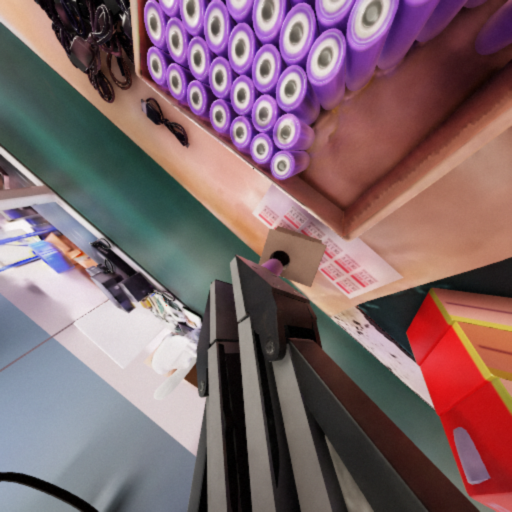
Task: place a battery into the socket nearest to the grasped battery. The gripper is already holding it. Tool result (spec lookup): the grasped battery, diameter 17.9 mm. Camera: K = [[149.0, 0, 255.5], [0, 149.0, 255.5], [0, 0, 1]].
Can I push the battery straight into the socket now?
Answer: Not yet. Tilt the battery's tail end 9° to the right and 5° toward the top of the picture, pivoting on its leading end. Shift the battery 4 mm to the right and 6 mm toward the top of the picture. Then guide it straight in.
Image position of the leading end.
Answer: (274, 266)
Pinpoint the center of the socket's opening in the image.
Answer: (279, 260)
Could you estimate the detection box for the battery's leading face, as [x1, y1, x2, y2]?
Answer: [266, 258, 283, 275]
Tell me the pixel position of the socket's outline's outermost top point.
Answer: (279, 250)
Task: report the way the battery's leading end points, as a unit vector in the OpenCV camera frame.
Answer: [0.39, -0.19, 0.90]
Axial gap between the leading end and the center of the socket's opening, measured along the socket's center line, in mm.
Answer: Hard to tell when looking along the axis: about 0 to 14 mm. A look from the side would help.
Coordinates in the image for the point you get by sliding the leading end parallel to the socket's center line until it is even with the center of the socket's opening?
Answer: (275, 265)
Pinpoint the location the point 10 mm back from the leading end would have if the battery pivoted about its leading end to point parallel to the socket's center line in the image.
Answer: (273, 268)
